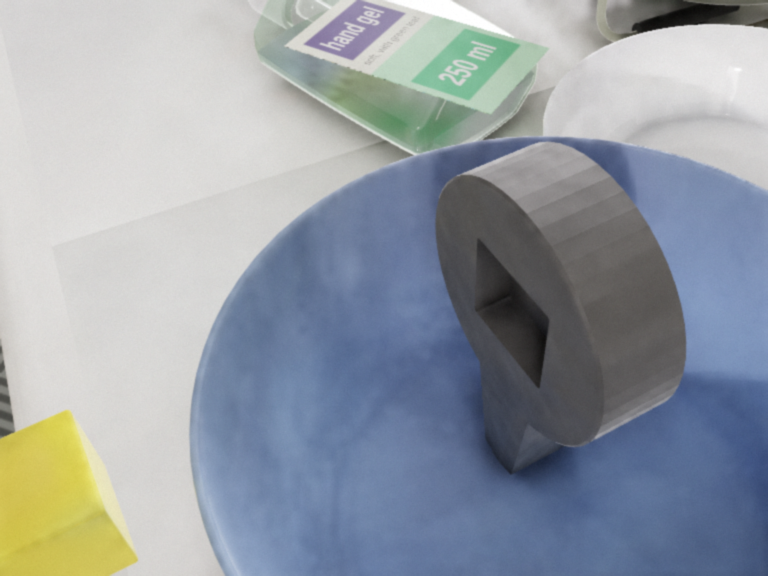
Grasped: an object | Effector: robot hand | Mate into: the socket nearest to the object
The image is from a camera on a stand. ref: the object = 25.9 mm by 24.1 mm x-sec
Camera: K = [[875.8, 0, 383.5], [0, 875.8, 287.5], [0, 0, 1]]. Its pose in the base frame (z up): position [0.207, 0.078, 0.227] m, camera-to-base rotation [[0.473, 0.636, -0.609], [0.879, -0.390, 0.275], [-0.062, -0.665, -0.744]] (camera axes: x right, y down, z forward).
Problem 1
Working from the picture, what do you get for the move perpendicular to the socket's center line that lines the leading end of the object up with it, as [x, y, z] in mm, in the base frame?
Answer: [3.0, 0.0, -2.2]

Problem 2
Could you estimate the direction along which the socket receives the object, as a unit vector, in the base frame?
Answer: [0.00, 1.00, 0.00]

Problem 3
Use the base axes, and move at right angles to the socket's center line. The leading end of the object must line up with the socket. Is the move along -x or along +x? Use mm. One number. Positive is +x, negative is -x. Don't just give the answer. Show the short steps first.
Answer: Move toward the bottom of the picture ≈ 3.7 mm, along [0.82, 0.00, -0.57]
Move to the far side ≈ 0.1 mm, along [-0.57, 0.00, -0.82]
x: 3.7 × 0.82 + 0.1 × -0.57 = 3.0 mm
=> 3.0

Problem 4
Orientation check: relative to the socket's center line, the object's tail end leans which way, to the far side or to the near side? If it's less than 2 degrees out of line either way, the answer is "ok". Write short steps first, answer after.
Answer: Leading end at [104, 485]
20 mm back along its center line: [7, 530]
If it were straight, that would be at [7, 531]
The difference has a component of 0.3 px to the far side
At about 1.06 px/mm, that's 0.3 / 1.06 = 0.3 mm
Its tail end leans asin(0.3 / 20) = 1° that way, so its leading end points to the near side
=> ok

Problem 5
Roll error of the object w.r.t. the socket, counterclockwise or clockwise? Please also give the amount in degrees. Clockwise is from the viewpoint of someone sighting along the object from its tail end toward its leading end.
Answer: 1 degree clockwise

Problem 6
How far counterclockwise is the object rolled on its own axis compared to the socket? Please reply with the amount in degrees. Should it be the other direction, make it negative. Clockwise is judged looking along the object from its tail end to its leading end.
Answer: -1

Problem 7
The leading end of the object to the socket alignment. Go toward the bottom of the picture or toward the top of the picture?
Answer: down

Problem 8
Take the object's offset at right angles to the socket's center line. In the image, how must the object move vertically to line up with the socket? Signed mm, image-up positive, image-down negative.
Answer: -3.7 mm

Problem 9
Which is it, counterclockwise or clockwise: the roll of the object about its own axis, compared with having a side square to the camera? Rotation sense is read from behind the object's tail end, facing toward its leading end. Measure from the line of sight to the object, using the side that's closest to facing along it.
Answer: counterclockwise

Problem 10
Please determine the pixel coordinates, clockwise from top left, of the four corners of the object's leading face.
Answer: [68, 406], [104, 463], [140, 562], [105, 511]

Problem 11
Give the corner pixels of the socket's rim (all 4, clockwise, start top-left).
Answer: [477, 236], [549, 318], [539, 390], [474, 309]

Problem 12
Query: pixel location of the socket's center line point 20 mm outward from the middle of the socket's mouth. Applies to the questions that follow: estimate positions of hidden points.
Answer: [434, 348]

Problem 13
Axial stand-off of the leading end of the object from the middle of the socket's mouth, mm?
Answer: 96.2 mm

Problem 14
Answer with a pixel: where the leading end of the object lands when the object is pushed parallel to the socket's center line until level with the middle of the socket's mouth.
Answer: [501, 299]

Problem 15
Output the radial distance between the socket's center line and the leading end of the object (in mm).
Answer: 3.7
